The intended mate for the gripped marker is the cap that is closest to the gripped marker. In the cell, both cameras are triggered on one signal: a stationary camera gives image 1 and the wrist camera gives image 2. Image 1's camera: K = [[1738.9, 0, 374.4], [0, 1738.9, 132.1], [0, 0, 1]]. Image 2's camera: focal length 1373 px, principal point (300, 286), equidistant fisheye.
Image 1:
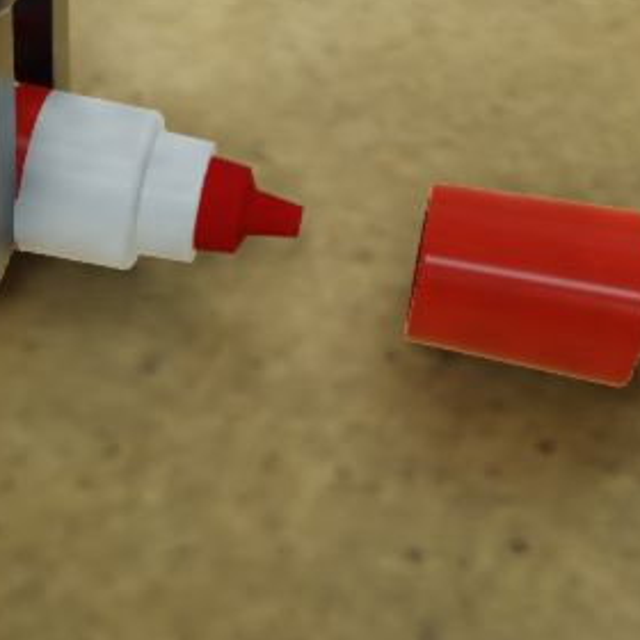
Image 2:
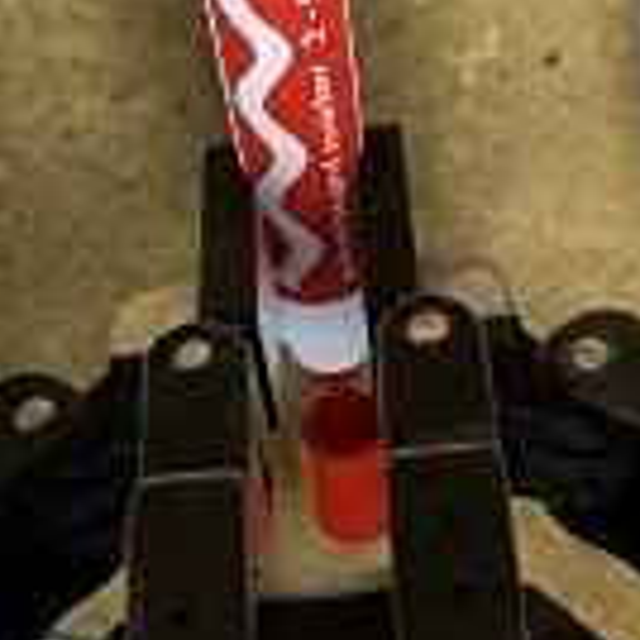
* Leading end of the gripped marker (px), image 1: (300, 222)
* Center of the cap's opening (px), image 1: (418, 260)
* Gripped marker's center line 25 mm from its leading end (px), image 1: (58, 173)
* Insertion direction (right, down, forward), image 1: [0.98, 0.18, -0.01]
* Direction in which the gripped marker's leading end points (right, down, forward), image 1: [0.98, 0.19, 0.00]
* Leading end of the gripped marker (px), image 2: (338, 385)
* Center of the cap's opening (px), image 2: (346, 423)
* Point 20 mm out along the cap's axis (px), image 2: (333, 341)
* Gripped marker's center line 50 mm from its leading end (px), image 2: (299, 142)
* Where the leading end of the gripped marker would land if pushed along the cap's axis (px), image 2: (347, 435)
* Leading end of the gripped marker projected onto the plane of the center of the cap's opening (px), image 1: (421, 243)
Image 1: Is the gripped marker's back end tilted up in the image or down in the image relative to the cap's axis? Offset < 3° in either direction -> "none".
none
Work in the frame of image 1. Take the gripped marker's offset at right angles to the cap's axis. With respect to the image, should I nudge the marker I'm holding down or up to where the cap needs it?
down
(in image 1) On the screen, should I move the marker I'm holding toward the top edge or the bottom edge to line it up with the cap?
bottom
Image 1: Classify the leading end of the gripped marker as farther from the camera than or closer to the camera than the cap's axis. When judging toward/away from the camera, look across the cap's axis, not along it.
Closer
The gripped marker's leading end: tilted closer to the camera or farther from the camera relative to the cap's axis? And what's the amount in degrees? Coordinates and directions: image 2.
Farther, 1°
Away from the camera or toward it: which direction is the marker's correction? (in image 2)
Away from the camera.
